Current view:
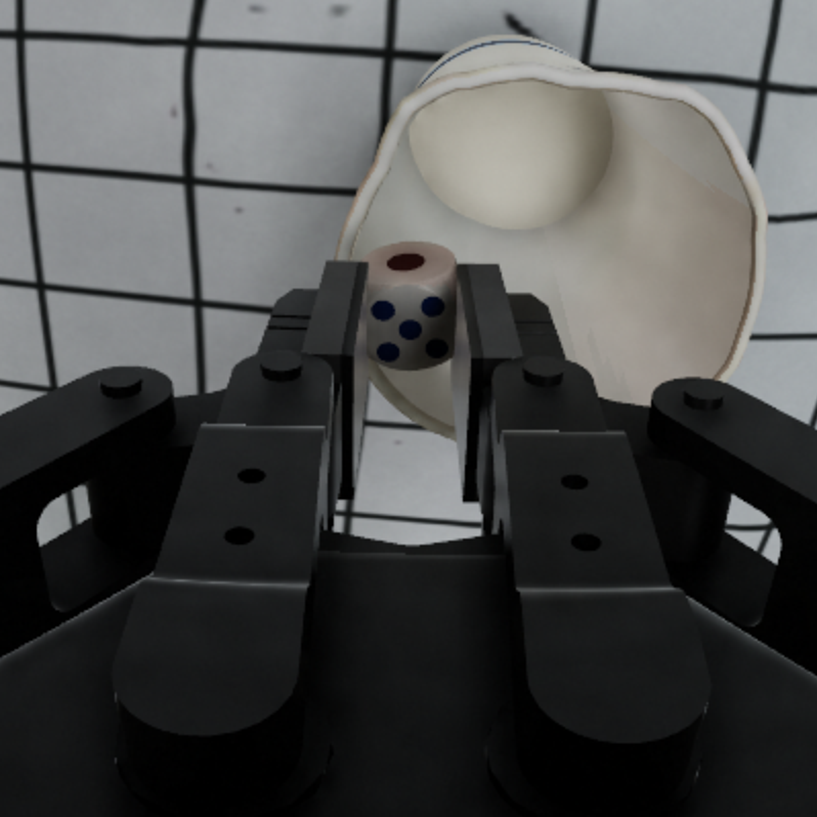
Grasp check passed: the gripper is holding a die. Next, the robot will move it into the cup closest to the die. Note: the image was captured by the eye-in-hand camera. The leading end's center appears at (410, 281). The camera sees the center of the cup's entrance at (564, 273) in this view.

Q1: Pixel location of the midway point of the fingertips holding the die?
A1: (411, 336)

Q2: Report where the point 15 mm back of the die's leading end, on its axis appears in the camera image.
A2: (410, 327)

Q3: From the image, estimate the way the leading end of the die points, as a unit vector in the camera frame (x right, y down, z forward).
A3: [0.05, -0.37, 0.93]

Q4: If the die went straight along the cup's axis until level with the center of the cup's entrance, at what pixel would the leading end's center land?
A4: (411, 279)
